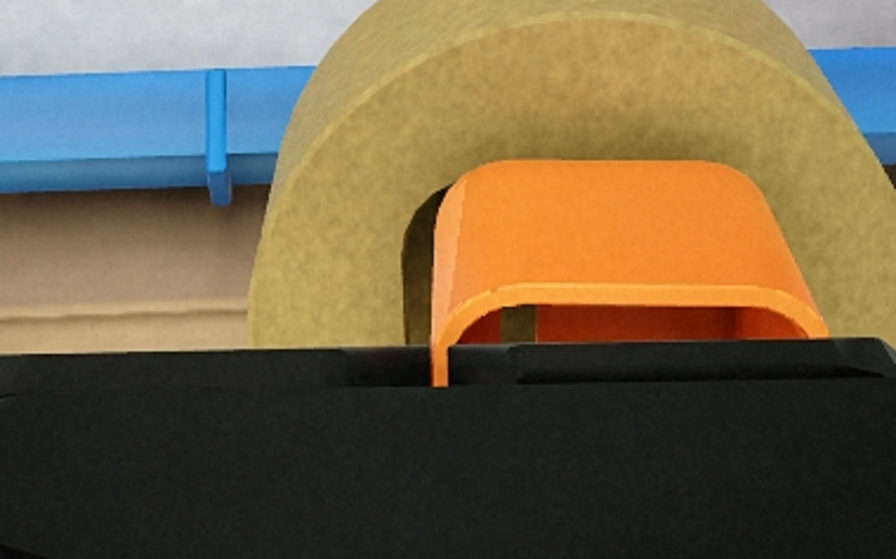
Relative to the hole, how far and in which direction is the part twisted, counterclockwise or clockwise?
It's twisted 2° clockwise.
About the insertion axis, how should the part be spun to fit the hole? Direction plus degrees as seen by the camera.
CCW 2°
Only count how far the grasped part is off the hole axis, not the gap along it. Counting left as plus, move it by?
2.1 mm
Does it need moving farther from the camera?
Yes.
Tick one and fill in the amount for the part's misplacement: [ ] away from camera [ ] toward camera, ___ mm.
Toward camera, 4.8 mm
